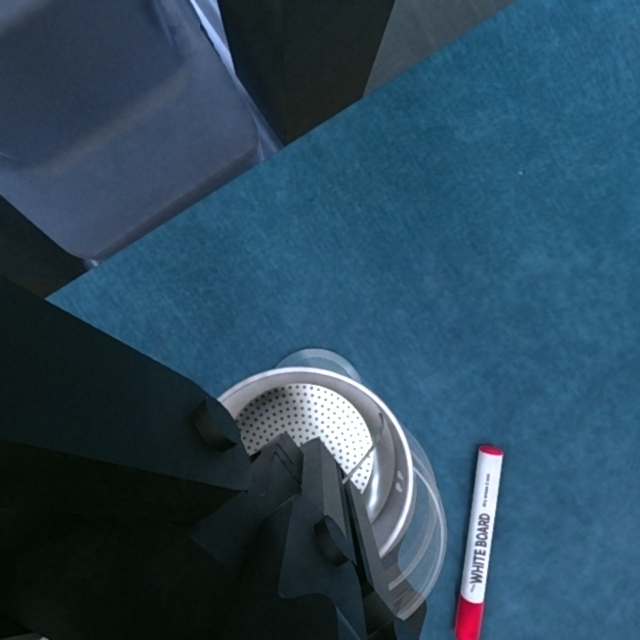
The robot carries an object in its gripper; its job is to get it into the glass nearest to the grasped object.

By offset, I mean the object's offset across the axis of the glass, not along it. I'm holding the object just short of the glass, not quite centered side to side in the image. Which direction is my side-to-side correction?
Rightward.
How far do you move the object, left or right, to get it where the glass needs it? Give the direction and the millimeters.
8.4 mm right
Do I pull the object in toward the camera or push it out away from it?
Push it out away from the camera, 31.0 mm.
